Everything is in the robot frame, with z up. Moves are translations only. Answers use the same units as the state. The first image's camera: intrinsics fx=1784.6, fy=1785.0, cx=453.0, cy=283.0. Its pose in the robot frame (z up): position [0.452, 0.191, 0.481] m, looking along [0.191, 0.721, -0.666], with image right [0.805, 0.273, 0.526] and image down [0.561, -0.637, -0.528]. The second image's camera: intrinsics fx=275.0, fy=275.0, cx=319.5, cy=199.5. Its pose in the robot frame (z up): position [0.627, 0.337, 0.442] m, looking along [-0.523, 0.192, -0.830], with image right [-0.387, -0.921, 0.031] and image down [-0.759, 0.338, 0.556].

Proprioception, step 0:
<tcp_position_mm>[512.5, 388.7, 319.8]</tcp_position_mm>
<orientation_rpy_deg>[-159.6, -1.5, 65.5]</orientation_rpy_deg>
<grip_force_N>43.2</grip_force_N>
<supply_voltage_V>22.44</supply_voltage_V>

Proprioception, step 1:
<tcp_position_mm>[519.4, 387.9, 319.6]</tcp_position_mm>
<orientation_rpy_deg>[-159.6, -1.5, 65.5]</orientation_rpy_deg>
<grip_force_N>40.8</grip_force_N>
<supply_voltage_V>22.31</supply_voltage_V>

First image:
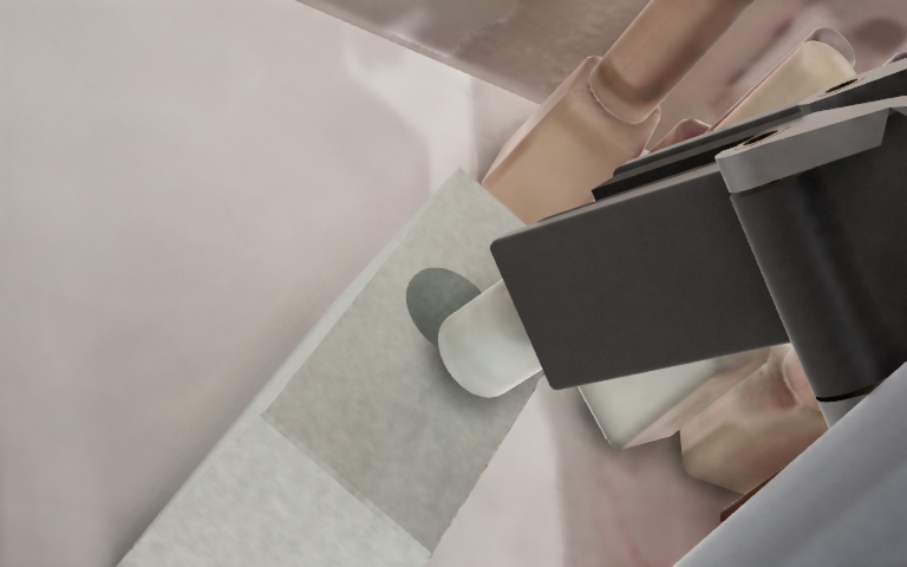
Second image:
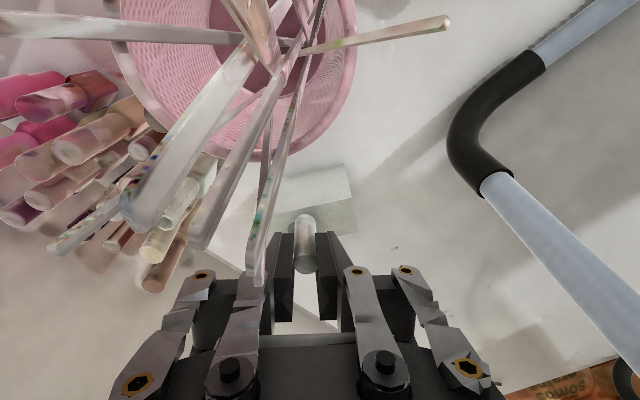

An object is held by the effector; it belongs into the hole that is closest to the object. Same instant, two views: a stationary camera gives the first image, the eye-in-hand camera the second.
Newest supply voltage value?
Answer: 22.31 V

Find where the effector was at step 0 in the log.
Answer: [512.5, 388.7, 319.8]

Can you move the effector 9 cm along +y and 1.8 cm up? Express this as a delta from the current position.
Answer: [0.0, 90.0, 18.0]
